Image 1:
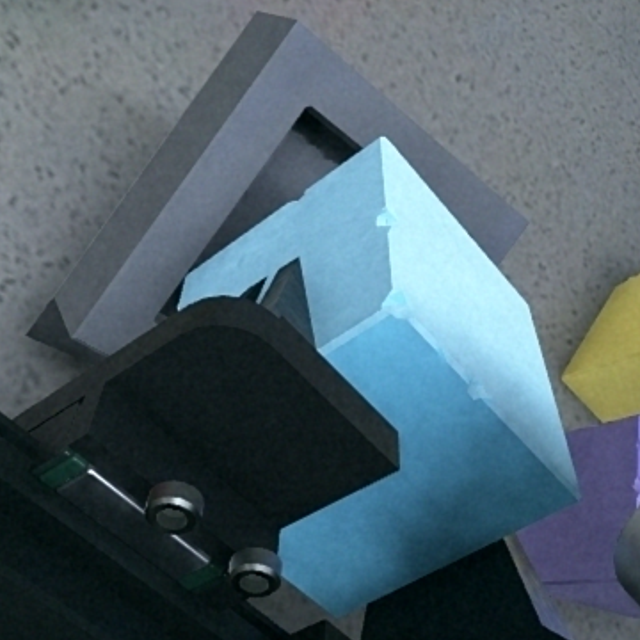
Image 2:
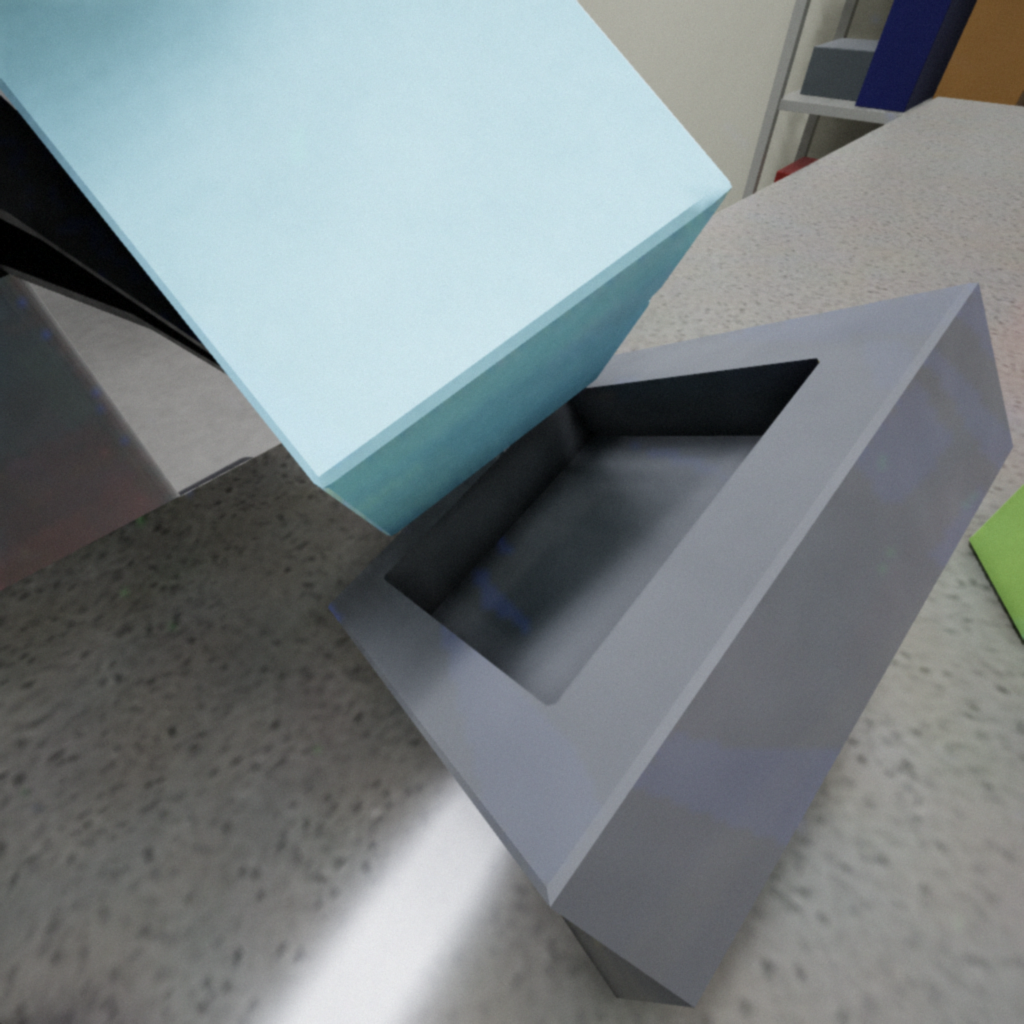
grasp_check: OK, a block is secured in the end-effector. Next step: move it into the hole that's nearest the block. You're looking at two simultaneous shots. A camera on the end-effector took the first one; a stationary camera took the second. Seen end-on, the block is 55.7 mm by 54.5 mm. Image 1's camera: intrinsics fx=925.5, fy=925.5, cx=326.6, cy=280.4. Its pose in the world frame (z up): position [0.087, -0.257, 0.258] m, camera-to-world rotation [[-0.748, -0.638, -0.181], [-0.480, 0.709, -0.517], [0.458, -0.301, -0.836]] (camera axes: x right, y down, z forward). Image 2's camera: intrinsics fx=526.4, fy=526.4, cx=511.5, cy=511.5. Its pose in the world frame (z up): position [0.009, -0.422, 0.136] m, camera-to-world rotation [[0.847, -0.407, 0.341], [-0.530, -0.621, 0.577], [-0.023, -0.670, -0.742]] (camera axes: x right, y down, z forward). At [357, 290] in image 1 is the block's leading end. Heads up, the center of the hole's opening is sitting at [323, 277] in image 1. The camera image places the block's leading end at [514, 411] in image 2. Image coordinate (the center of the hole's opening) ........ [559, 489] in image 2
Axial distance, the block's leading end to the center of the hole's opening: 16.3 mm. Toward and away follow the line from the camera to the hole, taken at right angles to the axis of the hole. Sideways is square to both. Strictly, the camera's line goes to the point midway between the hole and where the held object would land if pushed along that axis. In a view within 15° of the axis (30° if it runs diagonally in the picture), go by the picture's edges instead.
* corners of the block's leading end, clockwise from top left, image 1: [183, 275], [383, 132], [528, 304], [336, 417]
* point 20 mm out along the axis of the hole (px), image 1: [358, 306]
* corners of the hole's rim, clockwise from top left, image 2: [563, 391], [823, 357], [550, 709], [382, 578]
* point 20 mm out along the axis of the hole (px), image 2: [490, 395]
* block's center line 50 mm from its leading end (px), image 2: [310, 161]
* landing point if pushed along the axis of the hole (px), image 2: [570, 489]
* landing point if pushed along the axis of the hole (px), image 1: [328, 267]

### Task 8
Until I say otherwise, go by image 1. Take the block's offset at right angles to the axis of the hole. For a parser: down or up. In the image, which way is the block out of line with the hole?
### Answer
up

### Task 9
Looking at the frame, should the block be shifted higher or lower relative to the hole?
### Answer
Lower

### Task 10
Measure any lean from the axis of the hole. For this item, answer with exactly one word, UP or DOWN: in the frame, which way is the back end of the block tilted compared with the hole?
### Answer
DOWN

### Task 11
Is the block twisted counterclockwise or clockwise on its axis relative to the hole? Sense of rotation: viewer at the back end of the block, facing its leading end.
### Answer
clockwise

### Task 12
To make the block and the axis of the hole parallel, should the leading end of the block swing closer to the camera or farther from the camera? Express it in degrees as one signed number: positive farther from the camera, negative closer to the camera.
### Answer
-8

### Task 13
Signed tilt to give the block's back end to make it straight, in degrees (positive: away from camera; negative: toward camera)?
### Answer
+8°

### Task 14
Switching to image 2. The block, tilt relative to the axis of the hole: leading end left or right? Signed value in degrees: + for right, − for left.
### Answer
3

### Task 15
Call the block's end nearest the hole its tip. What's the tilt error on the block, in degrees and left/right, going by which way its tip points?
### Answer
3° right

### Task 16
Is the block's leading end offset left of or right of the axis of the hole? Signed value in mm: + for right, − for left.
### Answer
1

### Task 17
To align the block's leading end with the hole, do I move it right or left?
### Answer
left
